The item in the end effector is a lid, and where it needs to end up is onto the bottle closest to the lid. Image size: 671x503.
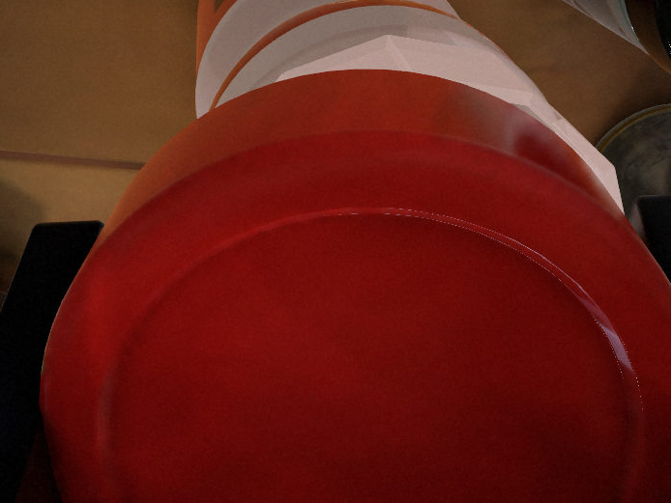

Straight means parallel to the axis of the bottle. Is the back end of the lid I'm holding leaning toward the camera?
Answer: Yes.
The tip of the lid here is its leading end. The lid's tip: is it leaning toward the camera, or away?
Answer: away
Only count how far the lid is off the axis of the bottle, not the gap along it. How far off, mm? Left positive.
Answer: 7.2 mm
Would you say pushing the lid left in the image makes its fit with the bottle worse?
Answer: Yes
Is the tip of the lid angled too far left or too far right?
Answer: Too far right
